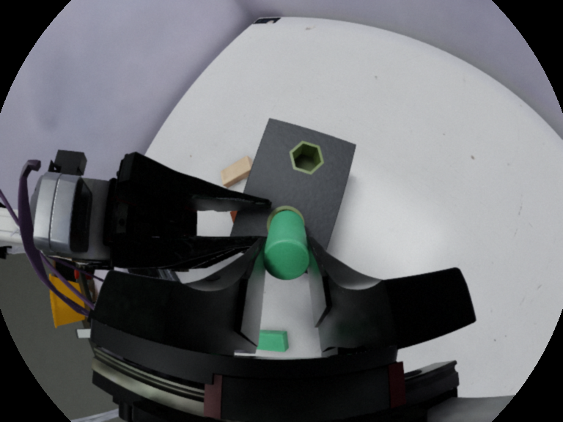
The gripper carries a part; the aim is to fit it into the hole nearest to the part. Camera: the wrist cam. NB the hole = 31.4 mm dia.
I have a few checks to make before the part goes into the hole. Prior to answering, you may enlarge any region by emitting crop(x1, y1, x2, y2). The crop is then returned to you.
crop(230, 170, 330, 270)
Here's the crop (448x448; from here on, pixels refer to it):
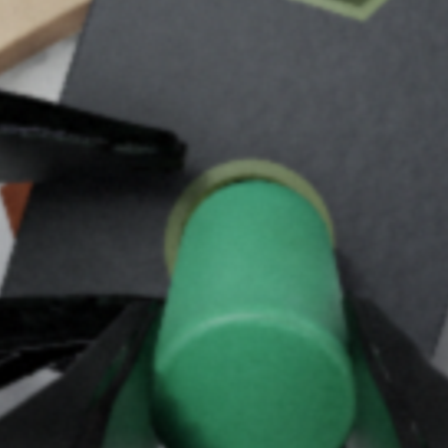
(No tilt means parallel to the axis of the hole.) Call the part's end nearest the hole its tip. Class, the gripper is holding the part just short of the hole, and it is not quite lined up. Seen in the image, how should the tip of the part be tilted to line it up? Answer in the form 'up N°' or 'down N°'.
down 18°
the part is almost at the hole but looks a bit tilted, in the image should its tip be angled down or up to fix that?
its tip should be angled down.
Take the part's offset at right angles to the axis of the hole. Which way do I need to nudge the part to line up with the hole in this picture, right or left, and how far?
Left, 1.5 mm
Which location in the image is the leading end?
(255, 251)
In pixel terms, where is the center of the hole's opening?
(249, 245)
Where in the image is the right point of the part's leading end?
(331, 251)
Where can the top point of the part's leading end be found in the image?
(255, 178)
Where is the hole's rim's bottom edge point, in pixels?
(249, 315)
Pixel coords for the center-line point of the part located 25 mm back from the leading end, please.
(255, 301)
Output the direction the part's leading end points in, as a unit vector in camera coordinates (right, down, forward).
[0.03, -0.29, 0.96]
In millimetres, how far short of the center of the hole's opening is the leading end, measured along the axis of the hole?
Unclear from nearly end-on: probably 8 to 29 mm. A look from the side would settle it.
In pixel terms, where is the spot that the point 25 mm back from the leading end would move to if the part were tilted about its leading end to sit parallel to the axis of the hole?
(255, 259)
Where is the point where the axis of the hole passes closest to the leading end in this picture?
(248, 249)
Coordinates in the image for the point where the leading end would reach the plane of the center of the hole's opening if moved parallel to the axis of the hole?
(256, 246)
